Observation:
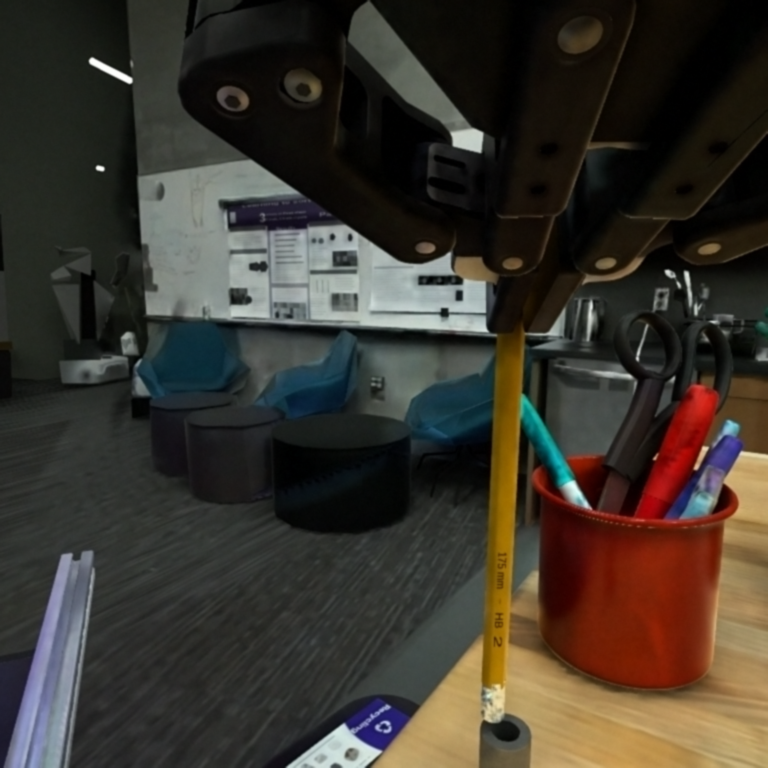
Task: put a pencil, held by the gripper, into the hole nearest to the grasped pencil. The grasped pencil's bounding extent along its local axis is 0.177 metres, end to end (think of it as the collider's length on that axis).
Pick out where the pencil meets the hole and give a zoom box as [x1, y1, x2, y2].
[400, 610, 540, 750]
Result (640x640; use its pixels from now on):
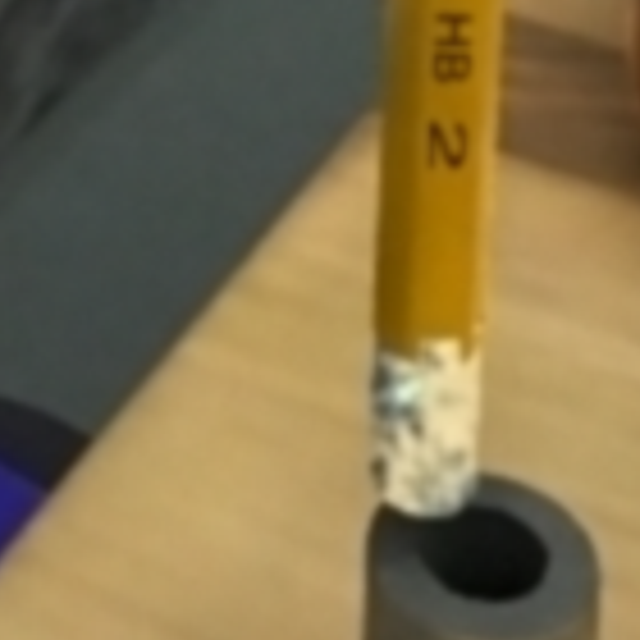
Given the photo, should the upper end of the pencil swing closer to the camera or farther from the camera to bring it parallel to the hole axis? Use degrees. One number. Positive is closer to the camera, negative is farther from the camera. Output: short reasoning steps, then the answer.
If it were straight, the pencil would be seen about 51° from end-on
It's seen about 50° from end-on
Its upper end leans 51 - 50 = 1° closer to the camera, so its lower end points farther from the camera
Answer: -1
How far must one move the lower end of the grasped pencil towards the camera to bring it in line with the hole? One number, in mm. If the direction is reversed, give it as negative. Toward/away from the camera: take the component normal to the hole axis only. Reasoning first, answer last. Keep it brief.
Lower end at (423,477), hole at (482,552)
Gap along the axis ≈ 4.0 mm
Pushed straight in, it lands at (421,527)
Its miss has a component of 16.4 px farther from the camera
Scale that way ≈ 10.14 px/mm
Offset = 16.4 / 10.14 = 1.6 mm
Answer: 1.6
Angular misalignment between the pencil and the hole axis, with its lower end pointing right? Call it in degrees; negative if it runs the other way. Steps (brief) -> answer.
Lower end at (423,477)
30 mm back along its center line: (440,104)
If it were straight, that would be at (434,97)
The difference has a component of 7.1 px right
At about 14.63 px/mm, that's 7.1 / 14.63 = 0.5 mm
Its upper end leans asin(0.5 / 30) = 1° that way, so its lower end points left
Answer: -1
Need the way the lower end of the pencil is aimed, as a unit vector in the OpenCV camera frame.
[0.00, 0.98, 0.20]
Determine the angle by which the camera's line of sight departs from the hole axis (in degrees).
50
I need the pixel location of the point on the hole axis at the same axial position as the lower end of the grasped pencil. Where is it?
(484,502)
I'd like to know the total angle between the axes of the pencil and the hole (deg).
2
